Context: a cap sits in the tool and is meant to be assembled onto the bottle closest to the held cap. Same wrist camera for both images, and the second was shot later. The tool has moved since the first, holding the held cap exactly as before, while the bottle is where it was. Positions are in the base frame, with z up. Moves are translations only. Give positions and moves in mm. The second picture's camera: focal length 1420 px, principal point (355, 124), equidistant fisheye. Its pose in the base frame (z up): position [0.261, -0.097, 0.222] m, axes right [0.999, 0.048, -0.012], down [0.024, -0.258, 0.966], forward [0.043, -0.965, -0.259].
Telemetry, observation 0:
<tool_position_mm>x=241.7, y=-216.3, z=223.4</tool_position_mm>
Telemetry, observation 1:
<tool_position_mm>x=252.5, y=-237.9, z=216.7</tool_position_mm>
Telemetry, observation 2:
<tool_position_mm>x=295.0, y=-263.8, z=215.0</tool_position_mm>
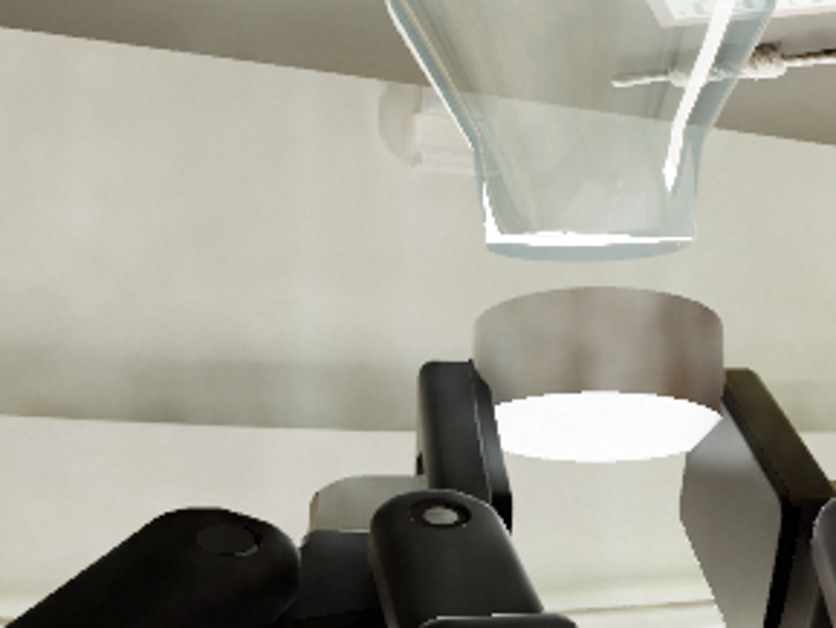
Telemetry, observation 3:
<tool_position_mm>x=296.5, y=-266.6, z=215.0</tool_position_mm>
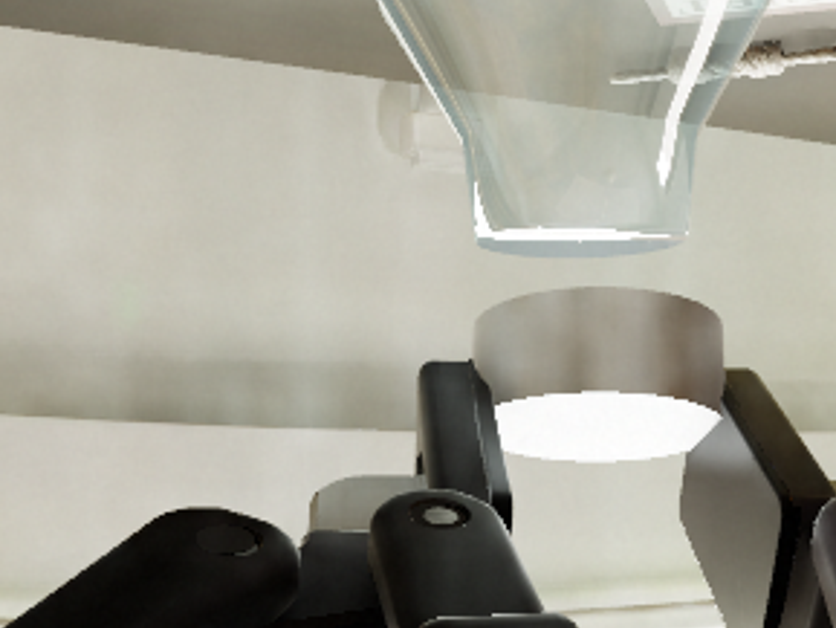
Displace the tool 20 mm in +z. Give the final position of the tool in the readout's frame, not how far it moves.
x=296.5, y=-266.6, z=235.0
